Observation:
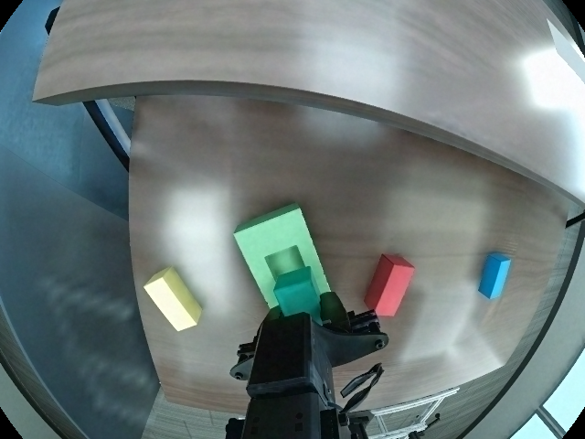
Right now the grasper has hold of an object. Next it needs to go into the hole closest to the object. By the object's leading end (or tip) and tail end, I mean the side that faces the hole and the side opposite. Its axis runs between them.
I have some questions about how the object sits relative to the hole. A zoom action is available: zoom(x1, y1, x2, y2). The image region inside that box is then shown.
zoom(240, 220, 370, 350)
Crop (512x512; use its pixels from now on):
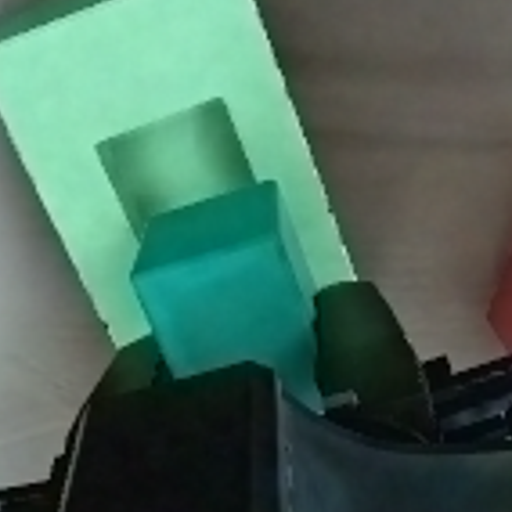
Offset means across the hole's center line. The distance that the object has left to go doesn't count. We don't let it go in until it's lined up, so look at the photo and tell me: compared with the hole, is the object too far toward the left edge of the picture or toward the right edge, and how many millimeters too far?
Toward the right edge, 7.0 mm
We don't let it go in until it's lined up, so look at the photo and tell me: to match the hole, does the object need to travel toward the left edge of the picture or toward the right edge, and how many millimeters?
Toward the left edge, 7.0 mm
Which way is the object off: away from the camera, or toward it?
away
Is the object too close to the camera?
No.
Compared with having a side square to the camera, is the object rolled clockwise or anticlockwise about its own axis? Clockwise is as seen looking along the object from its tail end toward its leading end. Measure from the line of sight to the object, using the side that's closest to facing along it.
Anticlockwise
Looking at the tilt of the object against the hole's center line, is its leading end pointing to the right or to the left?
Right
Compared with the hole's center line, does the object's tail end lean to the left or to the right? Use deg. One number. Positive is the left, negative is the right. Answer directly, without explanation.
+7
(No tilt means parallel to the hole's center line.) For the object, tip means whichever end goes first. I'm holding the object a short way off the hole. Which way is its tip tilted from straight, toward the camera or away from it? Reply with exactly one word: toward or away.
away
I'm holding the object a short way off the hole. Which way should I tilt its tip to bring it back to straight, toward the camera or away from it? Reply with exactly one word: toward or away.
toward
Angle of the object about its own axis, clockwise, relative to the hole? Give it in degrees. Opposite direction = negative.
+1
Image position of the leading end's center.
(257, 316)
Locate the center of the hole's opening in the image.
(206, 235)
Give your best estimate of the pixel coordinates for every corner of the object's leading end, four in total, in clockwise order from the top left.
(145, 215), (276, 174), (359, 404), (239, 437)
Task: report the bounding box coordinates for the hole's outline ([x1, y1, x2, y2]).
[92, 95, 309, 357]
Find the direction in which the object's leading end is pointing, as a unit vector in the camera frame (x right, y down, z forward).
[0.06, -0.17, 0.98]
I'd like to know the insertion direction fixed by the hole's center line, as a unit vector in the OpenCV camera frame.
[-0.09, -0.24, 0.97]
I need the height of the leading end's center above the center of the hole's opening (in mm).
16.6
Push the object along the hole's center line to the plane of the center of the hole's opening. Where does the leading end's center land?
(247, 277)
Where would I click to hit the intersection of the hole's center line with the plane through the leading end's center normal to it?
(213, 272)
